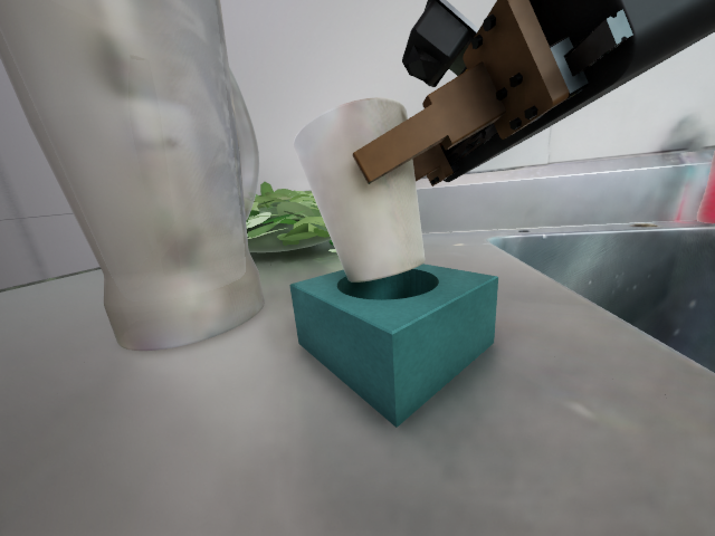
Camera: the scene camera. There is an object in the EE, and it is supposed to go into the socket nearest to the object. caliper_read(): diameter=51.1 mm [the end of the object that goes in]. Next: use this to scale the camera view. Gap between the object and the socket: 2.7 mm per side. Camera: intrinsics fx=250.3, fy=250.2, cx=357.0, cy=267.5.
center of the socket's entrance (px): (386, 280)
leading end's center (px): (386, 270)
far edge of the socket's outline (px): (386, 267)
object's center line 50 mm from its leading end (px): (362, 182)
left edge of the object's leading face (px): (348, 280)
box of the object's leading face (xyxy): [348, 260, 425, 282]
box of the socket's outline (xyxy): [337, 267, 438, 299]
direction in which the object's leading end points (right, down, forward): [0.27, 0.96, 0.10]
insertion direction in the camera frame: [0.08, 0.96, 0.25]
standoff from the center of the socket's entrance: 5.9 mm
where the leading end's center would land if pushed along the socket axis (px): (386, 280)

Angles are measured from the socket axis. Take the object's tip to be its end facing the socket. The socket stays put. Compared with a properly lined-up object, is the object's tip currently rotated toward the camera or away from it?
The tip is rotated 7° toward the camera.

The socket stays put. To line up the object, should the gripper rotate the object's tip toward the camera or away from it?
Rotate the tip 7° away from the camera.

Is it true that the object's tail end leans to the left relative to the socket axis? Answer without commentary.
yes

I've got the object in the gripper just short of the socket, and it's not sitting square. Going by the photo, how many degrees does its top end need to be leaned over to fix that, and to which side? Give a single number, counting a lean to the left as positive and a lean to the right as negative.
-12°
